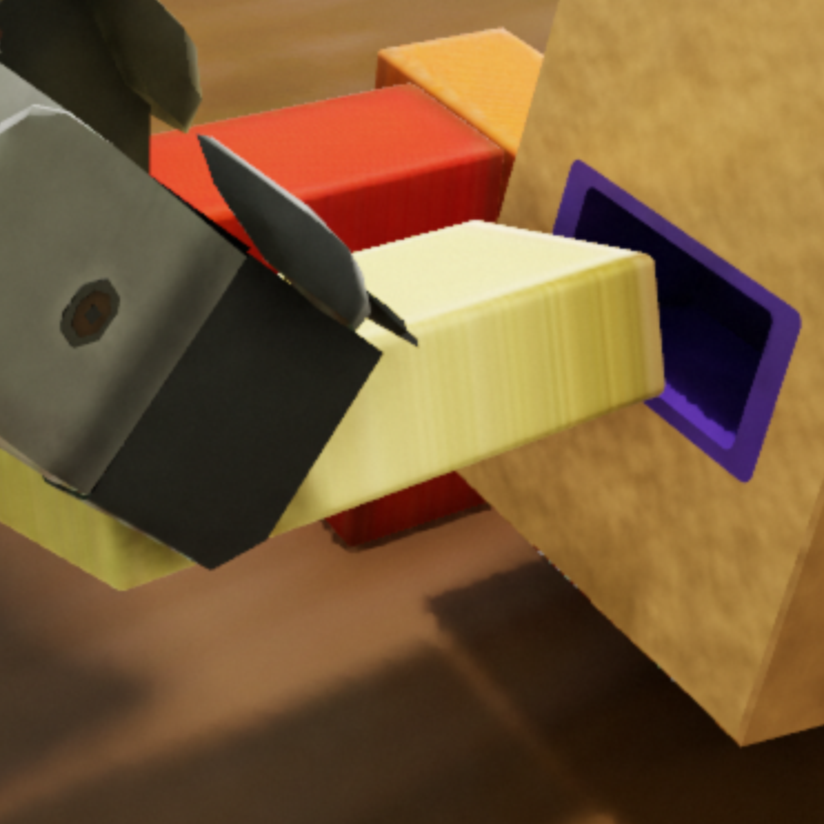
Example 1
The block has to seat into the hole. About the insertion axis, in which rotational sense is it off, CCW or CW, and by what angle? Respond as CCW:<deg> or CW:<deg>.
CCW:19
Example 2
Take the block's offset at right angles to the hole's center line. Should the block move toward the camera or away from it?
toward
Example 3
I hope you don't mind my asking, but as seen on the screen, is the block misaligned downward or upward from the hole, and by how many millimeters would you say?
Upward, 1.7 mm
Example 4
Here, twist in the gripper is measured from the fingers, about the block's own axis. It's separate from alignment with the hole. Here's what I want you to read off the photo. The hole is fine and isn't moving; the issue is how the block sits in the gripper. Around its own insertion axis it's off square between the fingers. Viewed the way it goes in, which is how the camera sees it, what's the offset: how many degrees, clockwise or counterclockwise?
3 degrees counterclockwise
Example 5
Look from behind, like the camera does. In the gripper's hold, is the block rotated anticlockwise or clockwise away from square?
It's rotated anticlockwise by 3 degrees.
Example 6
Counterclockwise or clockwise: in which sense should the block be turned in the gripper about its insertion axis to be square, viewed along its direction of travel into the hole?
Clockwise
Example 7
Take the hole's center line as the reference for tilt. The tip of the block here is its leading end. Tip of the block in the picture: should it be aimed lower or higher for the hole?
lower
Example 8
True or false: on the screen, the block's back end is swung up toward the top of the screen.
False
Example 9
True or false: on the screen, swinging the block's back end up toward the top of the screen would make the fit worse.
False
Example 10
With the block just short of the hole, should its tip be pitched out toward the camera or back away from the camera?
Back away from the camera
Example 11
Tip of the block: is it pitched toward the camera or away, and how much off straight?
Toward, 3°
